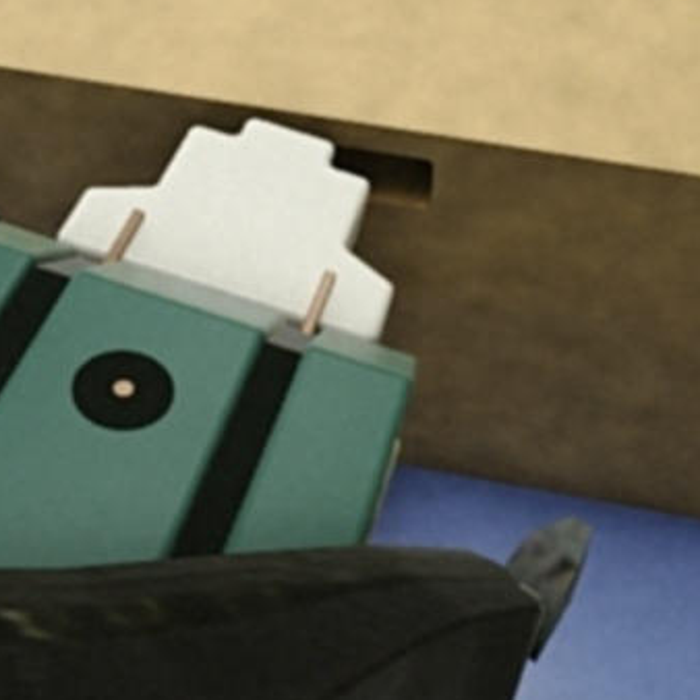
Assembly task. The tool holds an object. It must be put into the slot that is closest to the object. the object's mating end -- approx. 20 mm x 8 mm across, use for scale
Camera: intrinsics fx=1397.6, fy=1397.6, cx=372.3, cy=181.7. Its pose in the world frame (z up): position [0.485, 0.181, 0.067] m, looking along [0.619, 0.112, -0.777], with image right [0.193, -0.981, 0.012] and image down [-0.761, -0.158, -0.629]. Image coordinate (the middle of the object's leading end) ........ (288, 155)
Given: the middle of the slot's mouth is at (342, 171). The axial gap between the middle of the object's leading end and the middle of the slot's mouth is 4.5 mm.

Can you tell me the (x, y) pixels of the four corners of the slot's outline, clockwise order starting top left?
(250, 131), (434, 160), (430, 210), (255, 182)
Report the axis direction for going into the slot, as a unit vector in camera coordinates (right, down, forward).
[0.19, -0.76, 0.62]
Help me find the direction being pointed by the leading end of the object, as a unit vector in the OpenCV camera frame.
[0.25, -0.61, 0.75]
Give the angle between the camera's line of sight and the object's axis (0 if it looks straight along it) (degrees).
41.4°
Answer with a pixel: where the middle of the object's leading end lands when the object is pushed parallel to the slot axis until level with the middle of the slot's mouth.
(297, 125)
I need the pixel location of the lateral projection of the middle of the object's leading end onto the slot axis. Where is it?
(333, 201)
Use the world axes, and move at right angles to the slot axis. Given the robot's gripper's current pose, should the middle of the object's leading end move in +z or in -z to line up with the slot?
-z
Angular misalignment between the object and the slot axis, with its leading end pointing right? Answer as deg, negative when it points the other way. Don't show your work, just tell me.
5.7
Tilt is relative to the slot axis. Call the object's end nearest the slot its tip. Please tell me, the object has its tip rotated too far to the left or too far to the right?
Too far to the right.
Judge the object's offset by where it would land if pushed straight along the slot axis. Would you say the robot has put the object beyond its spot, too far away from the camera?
No
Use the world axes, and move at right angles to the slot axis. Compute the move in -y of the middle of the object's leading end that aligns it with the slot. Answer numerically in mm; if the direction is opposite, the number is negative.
5.1
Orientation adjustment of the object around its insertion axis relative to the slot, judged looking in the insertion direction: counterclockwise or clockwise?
counterclockwise
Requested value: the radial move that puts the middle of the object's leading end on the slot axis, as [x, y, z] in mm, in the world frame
[0.0, -5.1, -6.9]
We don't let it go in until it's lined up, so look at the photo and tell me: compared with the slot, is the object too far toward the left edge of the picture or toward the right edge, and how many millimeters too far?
Toward the left edge, 6.3 mm
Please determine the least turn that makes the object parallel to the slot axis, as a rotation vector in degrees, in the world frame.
[0, -12, 4]
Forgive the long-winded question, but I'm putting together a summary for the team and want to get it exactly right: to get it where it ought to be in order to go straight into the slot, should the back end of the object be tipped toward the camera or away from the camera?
Away
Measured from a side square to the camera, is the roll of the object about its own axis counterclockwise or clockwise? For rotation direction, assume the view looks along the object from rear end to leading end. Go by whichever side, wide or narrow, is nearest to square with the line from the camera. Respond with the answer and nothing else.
counterclockwise
